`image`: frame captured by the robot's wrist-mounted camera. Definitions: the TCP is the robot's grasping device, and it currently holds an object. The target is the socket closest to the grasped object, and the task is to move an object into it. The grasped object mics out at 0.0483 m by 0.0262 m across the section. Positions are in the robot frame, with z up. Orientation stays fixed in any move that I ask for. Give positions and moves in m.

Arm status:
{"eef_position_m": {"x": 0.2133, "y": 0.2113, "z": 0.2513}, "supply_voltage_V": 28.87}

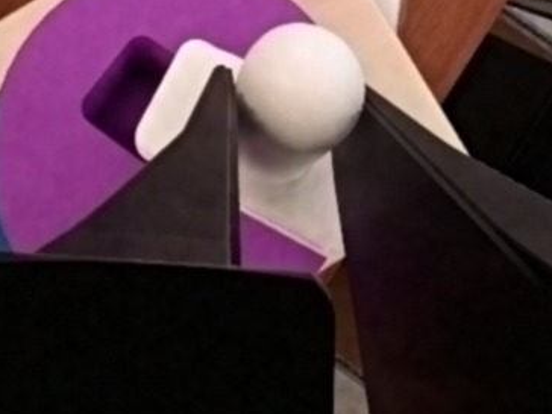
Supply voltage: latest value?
28.87 V
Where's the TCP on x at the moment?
0.2133
